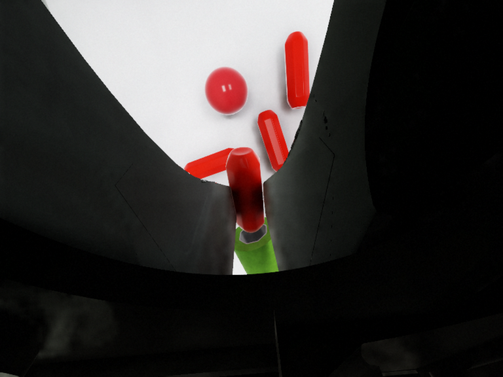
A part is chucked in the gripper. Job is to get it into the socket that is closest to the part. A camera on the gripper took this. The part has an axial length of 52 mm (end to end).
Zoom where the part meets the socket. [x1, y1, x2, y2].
[180, 110, 320, 250]
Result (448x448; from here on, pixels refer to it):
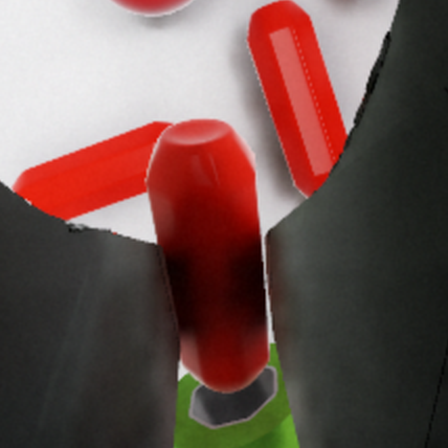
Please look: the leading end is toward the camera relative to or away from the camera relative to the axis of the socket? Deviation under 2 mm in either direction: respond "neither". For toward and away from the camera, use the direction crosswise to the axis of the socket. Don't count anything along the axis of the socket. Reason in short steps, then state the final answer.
Leading end at (228, 372), socket at (233, 392)
Gap along the axis ≈ 7.6 mm
Pushed straight in, it lands at (241, 400)
Its miss has a component of 11.3 px toward the camera
Scale that way ≈ 2.94 px/mm
Offset = 11.3 / 2.94 = 3.8 mm
=> Toward
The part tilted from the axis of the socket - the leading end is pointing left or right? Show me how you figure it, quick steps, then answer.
Leading end at (228, 372)
50 mm back along its center line: (197, 143)
If it were straight, that would be at (123, 144)
The difference has a component of 64.9 px right
At about 6.23 px/mm, that's 64.9 / 6.23 = 10.4 mm
Its tail end leans asin(10.4 / 50) = 12° that way, so its leading end points left
=> Left
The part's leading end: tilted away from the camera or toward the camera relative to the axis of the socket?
Away
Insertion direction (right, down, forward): [0.35, 0.84, 0.41]
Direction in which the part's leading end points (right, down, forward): [0.10, 0.82, 0.57]
